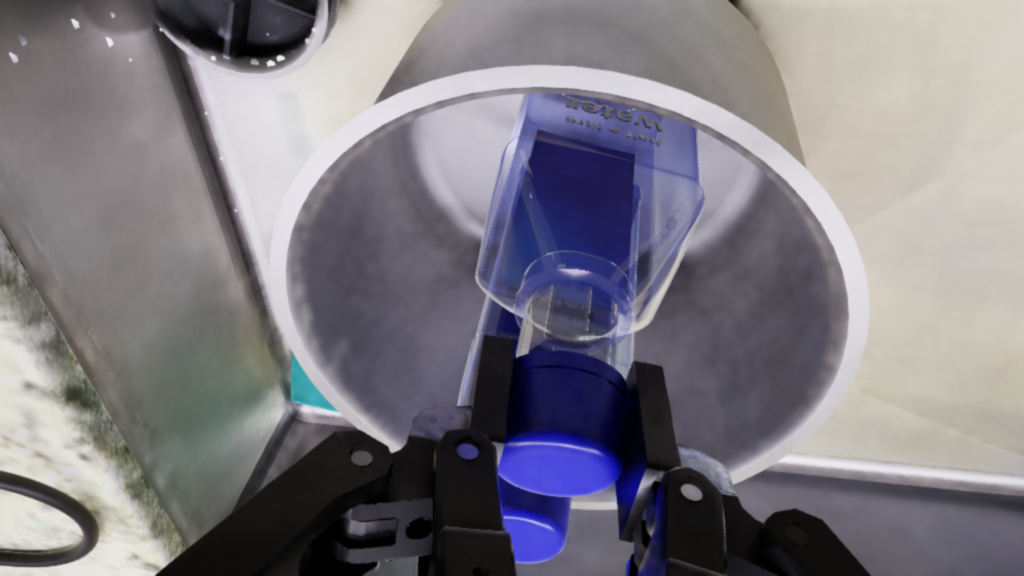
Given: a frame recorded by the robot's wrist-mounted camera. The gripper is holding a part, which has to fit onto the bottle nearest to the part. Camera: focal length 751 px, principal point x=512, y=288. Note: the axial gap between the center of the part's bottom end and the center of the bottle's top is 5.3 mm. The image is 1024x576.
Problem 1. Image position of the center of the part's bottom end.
x=562, y=387

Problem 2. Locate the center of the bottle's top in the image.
x=564, y=371

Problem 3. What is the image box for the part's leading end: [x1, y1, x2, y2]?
[498, 350, 627, 419]

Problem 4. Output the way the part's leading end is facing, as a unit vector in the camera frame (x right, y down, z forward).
[0.12, -0.77, 0.62]

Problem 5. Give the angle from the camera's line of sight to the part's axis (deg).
59 degrees

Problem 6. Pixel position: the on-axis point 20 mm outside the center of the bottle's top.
x=556, y=435

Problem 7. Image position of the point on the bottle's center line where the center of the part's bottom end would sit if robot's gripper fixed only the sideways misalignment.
x=562, y=387

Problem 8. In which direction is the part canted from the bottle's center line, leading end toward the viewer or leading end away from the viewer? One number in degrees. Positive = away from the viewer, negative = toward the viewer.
-10

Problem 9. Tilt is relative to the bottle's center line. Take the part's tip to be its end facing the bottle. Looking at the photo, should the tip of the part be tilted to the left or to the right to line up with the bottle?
To the right.

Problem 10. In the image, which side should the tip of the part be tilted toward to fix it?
Right
